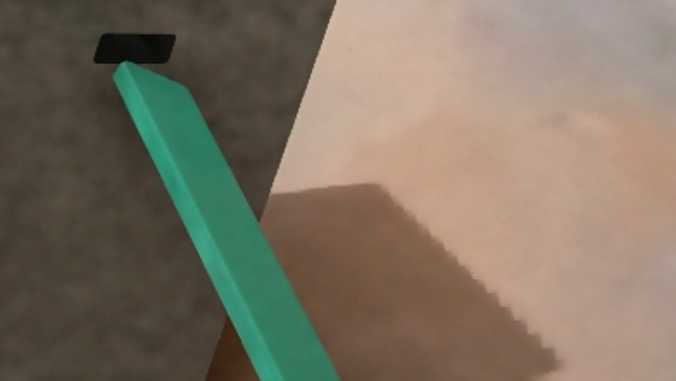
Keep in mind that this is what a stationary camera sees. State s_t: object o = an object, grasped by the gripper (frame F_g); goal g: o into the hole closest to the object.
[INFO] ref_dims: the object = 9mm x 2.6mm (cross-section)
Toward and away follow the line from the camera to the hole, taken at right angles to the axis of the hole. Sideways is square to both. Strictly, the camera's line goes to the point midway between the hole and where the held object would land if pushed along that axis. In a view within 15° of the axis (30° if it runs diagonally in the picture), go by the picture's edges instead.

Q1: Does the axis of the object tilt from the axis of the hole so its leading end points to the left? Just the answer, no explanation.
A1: No

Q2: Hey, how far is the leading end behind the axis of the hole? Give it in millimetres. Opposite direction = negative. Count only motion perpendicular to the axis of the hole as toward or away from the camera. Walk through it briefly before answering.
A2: Leading end at (148,79), hole at (135,48)
Gap along the axis ≈ 3.8 mm
Pushed straight in, it lands at (132,62)
Its miss has a component of 8.1 px away from the viewer
Scale that way ≈ 6.43 px/mm
Offset = 8.1 / 6.43 = 1.3 mm
Answer: 1.3

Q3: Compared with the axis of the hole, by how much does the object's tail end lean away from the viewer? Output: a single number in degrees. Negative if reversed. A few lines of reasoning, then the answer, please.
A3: Leading end at (148,79)
30 mm back along its center line: (224,229)
If it were straight, that would be at (289,224)
The difference has a component of 34.6 px toward the viewer
At about 6.48 px/mm, that's 34.6 / 6.48 = 5.3 mm
Its tail end leans asin(5.3 / 30) = 10° that way, so its leading end points away from the viewer
Answer: -10

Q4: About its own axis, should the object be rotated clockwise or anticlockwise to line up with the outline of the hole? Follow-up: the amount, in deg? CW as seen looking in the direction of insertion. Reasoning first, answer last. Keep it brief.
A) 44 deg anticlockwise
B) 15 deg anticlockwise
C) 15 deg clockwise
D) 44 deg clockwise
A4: Across its leading end, its midline runs from (142,88) to (154,70)
Matched to the hole, that would run from (145,89) to (152,69)
So it's rolled about 15° clockwise
Answer: B
